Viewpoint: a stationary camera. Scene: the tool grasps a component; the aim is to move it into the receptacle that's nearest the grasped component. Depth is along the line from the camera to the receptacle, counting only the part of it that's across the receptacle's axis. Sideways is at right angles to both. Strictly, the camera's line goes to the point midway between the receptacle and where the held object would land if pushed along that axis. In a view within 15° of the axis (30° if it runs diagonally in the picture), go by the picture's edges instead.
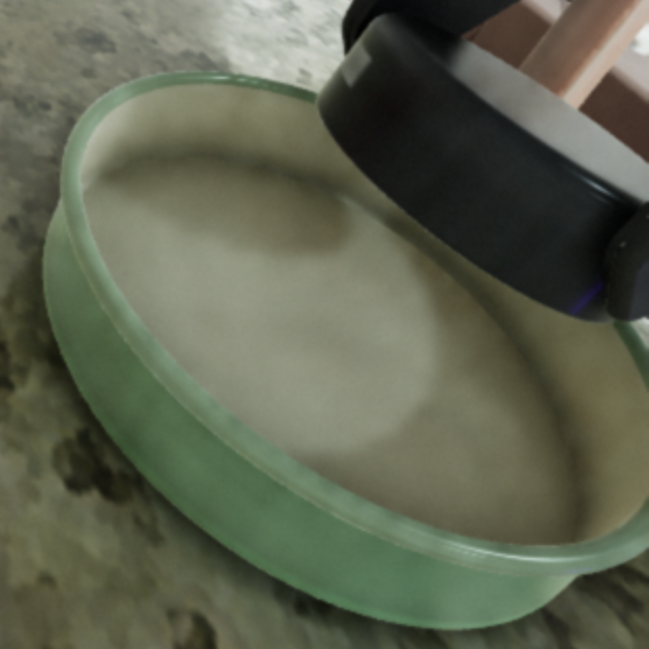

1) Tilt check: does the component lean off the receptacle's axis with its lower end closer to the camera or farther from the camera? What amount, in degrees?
12.2° closer

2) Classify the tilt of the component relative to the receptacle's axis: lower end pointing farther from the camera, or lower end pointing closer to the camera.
closer

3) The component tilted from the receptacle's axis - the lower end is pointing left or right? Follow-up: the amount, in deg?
5.9° left

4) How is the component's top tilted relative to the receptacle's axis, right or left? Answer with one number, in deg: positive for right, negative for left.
5.9

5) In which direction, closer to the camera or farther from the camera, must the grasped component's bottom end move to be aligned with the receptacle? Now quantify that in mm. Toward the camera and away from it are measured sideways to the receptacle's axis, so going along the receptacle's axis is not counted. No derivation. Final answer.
12 mm closer

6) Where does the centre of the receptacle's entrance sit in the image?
[358, 252]

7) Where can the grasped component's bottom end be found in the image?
[457, 195]

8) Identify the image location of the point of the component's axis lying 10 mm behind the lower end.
[512, 134]

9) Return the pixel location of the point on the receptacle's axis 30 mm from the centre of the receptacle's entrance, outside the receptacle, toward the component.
[492, 48]

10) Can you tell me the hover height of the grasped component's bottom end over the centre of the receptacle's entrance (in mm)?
7

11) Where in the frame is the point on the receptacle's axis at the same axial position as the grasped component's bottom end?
[387, 207]

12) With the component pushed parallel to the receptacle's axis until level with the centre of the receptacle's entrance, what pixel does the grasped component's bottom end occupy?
[427, 238]
